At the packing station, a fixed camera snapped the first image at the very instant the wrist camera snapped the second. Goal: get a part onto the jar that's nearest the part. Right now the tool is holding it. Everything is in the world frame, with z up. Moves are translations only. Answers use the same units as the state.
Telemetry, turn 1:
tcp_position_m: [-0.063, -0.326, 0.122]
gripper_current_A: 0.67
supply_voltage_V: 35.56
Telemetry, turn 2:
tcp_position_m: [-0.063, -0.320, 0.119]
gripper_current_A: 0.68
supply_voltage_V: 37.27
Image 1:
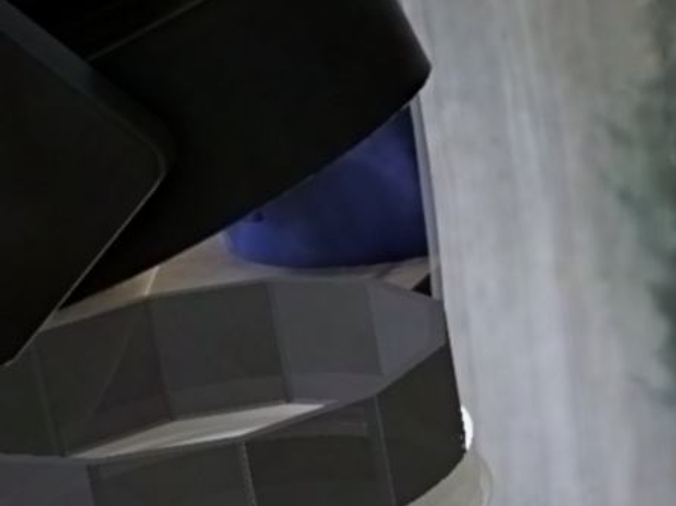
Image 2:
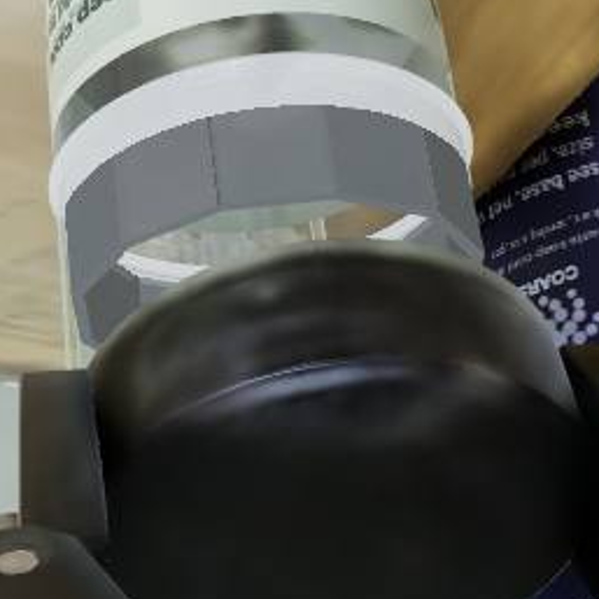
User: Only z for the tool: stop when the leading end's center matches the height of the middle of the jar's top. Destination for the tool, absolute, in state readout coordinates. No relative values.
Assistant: [-0.063, -0.320, 0.105]
